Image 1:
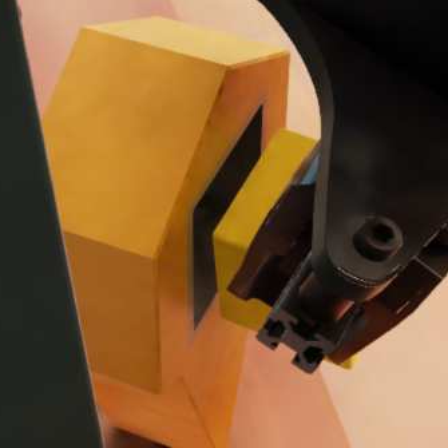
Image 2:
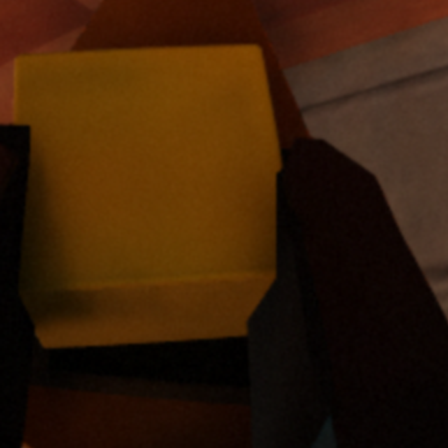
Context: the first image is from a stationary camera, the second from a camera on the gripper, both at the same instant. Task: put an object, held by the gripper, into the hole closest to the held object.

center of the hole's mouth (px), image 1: (228, 217)
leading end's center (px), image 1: (248, 222)
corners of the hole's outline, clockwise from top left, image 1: (262, 101), (258, 222), (193, 332), (192, 210)
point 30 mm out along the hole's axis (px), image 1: (372, 261)
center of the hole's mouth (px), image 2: (153, 267)
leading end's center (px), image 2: (140, 245)
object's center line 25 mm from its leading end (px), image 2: (147, 171)
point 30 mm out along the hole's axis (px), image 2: (146, 185)
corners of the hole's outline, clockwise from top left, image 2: (56, 157), (272, 172), (262, 388), (25, 366)
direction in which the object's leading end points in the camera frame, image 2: [-0.02, 0.41, 0.91]
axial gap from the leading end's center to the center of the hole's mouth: 0.0036 m
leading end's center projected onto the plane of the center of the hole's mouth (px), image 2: (141, 253)
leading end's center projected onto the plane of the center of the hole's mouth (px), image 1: (232, 217)
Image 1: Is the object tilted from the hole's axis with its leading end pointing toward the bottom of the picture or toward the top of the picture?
up
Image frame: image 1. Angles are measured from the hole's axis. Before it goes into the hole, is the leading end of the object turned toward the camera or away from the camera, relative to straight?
away
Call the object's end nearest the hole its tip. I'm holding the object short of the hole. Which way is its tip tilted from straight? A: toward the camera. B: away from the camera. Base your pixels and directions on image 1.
B
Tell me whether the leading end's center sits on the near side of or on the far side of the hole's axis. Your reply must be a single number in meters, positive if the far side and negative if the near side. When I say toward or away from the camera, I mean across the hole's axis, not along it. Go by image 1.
0.0028
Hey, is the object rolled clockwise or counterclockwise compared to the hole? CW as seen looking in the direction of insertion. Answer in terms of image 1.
counterclockwise
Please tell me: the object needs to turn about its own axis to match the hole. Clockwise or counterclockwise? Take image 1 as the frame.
clockwise
